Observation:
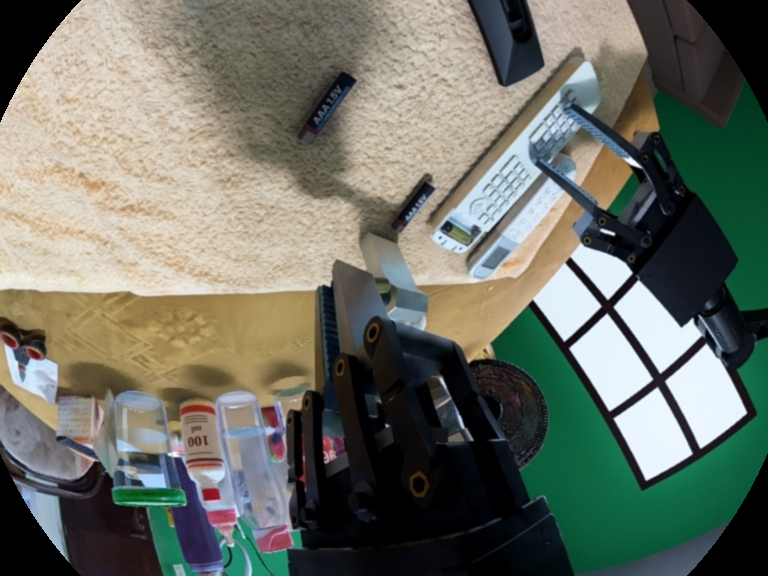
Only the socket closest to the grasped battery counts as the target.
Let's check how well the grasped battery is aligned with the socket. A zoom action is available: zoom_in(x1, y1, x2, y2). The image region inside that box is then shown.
zoom_in(320, 230, 420, 330)
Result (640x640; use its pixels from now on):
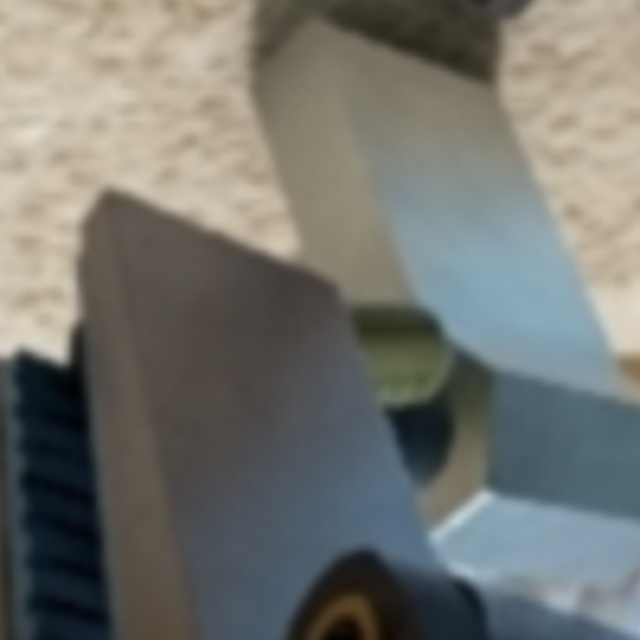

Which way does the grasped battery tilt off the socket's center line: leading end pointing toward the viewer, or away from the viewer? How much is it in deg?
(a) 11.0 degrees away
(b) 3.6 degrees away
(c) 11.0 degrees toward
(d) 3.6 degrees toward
a

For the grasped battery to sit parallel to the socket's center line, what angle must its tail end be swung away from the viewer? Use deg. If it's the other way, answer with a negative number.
11.0

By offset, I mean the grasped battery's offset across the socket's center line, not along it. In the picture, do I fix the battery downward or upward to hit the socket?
Fix it downward in the picture.

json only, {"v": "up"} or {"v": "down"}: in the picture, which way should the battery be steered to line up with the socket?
{"v": "down"}

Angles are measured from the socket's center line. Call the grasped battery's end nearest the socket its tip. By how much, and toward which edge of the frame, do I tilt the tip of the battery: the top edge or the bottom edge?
9.8° toward the bottom edge

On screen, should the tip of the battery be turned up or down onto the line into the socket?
down
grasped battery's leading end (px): [412, 352]
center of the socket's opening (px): [414, 437]
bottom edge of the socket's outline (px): [401, 492]
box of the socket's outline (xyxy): [375, 382, 454, 492]
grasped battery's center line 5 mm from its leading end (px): [381, 353]
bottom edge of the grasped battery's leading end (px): [406, 402]
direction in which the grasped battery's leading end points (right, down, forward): [0.61, -0.03, 0.79]
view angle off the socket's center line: 47.0 degrees
